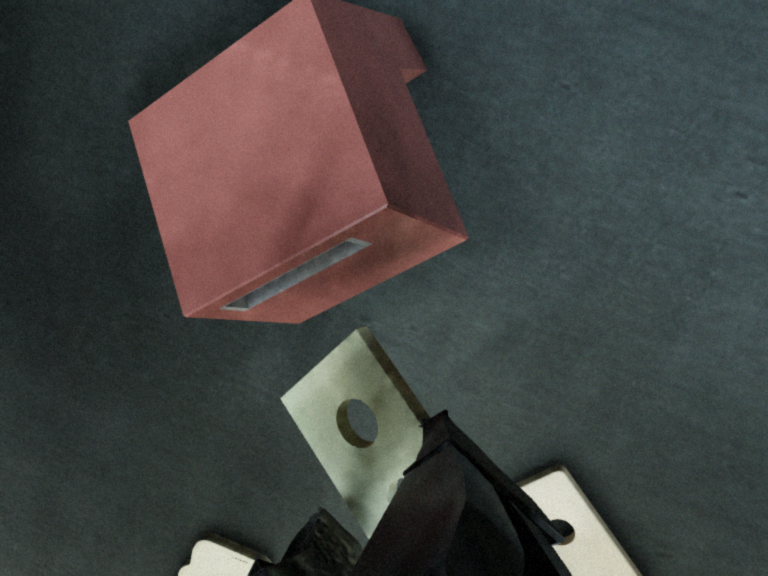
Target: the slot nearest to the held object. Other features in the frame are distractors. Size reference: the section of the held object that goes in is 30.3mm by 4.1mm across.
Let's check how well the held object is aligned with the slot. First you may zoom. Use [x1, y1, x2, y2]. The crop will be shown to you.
[200, 200, 550, 550]
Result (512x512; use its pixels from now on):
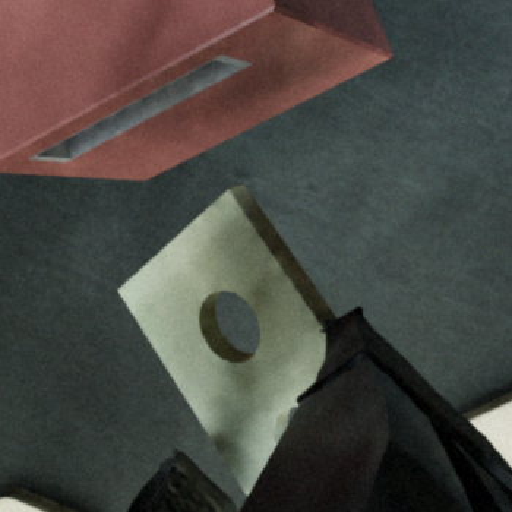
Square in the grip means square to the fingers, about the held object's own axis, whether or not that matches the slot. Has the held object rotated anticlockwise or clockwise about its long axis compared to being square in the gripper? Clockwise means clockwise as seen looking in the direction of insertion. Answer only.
Anticlockwise
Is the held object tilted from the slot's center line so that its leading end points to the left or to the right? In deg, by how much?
Left, 14.4°
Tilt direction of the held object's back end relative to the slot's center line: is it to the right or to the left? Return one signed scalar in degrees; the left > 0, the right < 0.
-14.4
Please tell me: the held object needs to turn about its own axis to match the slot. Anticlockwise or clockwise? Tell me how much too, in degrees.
Clockwise, 13.8°
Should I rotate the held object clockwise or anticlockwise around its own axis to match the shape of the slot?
Clockwise
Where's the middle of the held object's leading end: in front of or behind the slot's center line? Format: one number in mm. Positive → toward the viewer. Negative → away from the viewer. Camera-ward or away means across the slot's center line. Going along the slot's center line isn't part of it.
-2.3
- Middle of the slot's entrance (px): [137, 112]
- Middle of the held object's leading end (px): [177, 238]
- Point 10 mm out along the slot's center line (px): [157, 171]
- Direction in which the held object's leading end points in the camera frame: [-0.56, -0.80, 0.22]
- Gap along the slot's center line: 20.5 mm
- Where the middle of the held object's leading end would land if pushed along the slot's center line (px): [137, 117]
